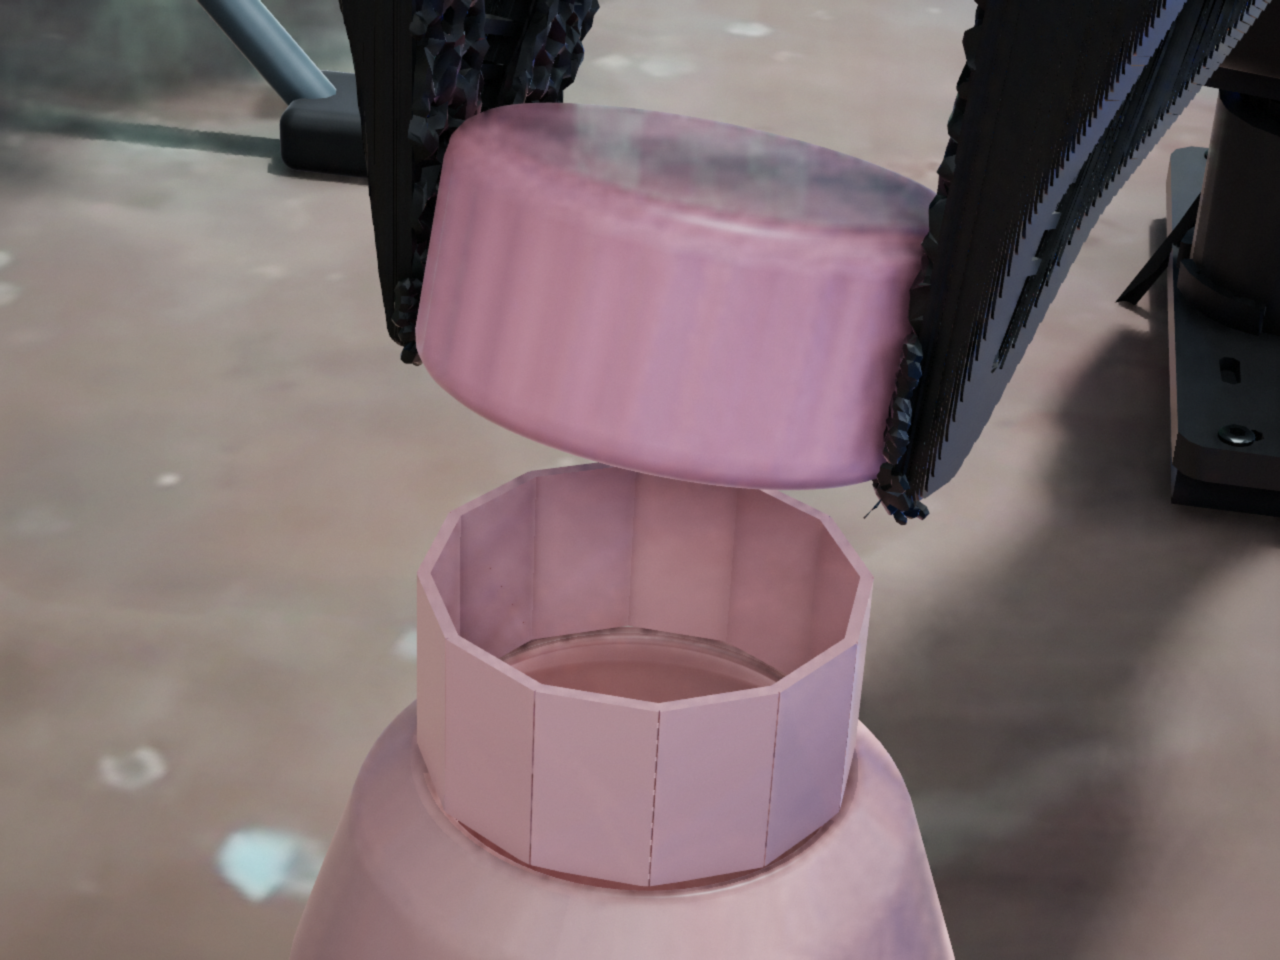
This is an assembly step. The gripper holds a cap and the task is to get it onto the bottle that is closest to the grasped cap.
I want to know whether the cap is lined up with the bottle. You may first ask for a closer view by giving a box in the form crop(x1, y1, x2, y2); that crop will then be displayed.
crop(140, 100, 900, 860)
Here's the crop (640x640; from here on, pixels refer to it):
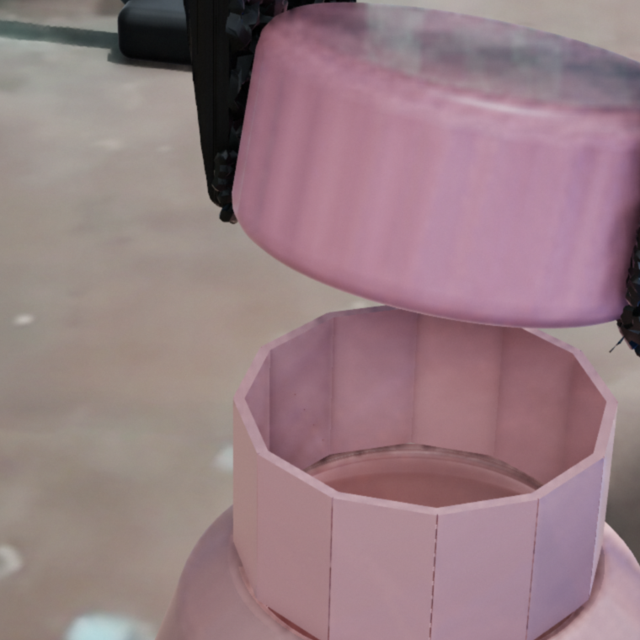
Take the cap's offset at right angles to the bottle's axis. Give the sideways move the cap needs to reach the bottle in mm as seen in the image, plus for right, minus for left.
-1.2 mm
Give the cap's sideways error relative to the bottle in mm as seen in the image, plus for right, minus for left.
+1.2 mm
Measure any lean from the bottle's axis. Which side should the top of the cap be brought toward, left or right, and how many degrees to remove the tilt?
Left, 8°
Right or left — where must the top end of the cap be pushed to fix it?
It must be pushed to the left.
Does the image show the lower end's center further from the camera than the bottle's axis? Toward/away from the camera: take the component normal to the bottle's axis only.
Yes
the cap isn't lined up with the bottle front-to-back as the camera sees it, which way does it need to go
forward, toward the camera
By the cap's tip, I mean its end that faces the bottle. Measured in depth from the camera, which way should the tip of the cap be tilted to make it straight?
Away from the camera
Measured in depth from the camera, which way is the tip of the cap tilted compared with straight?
Toward the camera
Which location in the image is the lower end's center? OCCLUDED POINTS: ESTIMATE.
(444, 256)
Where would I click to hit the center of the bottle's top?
(426, 399)
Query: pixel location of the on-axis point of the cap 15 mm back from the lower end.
(467, 139)
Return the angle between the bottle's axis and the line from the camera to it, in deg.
57°
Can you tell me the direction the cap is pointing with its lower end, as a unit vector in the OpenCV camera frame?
[-0.19, 0.93, 0.31]
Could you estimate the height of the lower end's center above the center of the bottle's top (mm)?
16.9 mm
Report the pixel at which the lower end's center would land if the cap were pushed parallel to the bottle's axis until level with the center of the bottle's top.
(437, 372)
